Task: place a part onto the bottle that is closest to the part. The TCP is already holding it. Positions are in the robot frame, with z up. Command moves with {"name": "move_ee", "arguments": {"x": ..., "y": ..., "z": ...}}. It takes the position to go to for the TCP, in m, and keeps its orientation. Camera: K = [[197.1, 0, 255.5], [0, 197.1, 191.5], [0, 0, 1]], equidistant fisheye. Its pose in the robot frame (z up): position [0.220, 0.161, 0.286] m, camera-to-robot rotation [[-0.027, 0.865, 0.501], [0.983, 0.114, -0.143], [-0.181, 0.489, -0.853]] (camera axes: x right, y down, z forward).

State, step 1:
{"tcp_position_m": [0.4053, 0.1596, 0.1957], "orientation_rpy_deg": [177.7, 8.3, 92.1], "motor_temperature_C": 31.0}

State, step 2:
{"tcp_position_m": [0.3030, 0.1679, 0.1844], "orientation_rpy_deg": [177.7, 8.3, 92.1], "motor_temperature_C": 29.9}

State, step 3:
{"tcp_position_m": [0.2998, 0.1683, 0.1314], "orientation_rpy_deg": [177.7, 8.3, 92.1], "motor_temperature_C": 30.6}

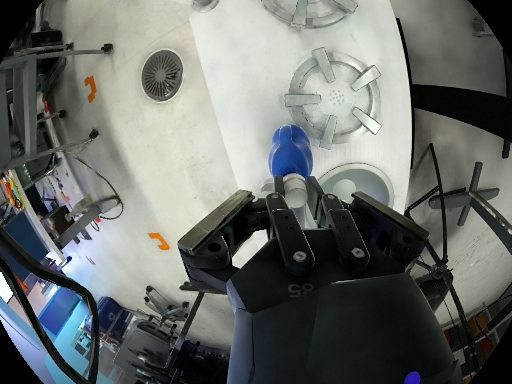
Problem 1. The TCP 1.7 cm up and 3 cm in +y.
{"name": "move_ee", "arguments": {"x": 0.2998, "y": 0.1983, "z": 0.1484}}
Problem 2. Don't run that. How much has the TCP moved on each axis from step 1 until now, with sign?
[-0.1055, 0.0087, -0.0643]
